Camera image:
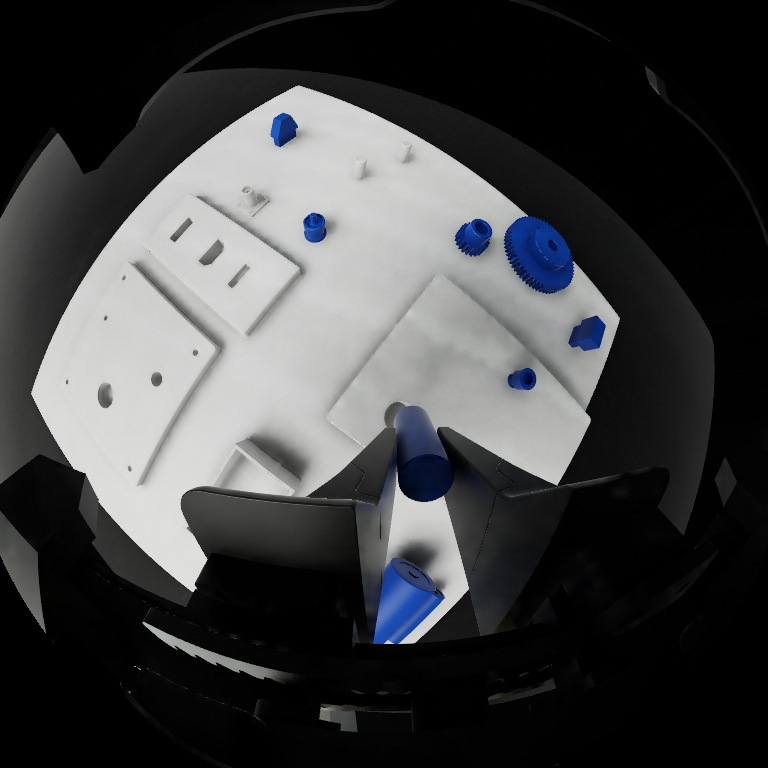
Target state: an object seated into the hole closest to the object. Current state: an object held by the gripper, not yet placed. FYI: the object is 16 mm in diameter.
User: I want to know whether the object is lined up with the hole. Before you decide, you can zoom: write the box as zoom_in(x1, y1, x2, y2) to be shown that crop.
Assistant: zoom_in(330, 350, 480, 500)
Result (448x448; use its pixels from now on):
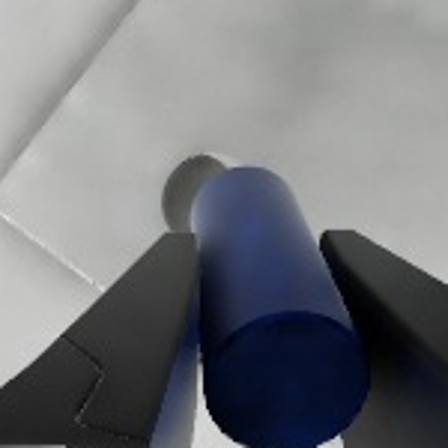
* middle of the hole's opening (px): (210, 201)
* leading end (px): (244, 217)
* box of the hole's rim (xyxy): [162, 153, 256, 249]
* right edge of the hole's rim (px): (257, 200)
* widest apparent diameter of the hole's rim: 96 px
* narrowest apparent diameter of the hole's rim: 93 px
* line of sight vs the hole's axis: 12 degrees
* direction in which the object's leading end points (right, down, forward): [0.01, -0.20, 0.98]
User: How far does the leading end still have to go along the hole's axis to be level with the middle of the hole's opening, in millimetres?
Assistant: Unclear from nearly end-on: roughly 17 to 33 mm. A look from the side would help.
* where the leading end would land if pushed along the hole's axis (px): (210, 206)
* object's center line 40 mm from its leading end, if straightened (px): (340, 246)
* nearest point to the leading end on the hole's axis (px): (245, 211)
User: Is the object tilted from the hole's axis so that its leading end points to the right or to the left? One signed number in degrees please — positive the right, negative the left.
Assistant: +9
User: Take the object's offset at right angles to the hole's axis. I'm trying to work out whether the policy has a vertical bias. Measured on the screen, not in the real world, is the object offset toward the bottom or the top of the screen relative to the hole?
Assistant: Bottom
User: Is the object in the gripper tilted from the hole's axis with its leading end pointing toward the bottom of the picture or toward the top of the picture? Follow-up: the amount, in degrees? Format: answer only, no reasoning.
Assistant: up, 15 degrees
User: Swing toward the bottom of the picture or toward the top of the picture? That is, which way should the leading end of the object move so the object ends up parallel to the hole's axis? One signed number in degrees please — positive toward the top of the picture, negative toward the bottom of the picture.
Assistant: -15
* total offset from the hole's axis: 1 mm
